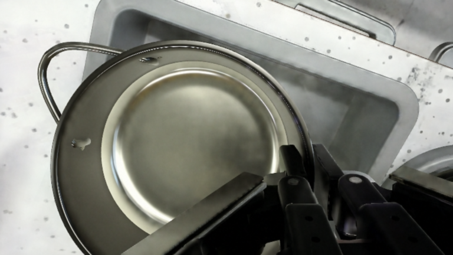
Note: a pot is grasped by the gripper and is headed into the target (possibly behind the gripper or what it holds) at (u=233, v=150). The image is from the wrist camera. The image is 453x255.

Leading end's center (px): (197, 152)
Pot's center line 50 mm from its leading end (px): (185, 171)
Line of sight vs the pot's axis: 13.6°
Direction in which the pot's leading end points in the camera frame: [0.04, -0.12, 0.99]
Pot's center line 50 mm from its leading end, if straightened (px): (189, 192)
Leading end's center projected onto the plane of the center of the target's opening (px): (201, 130)

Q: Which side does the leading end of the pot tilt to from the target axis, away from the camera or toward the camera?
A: Away

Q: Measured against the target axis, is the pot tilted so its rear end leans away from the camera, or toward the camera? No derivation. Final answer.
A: Toward

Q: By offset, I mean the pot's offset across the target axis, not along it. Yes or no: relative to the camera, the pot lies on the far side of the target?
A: No

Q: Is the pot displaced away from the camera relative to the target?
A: No
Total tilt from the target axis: 13.6°
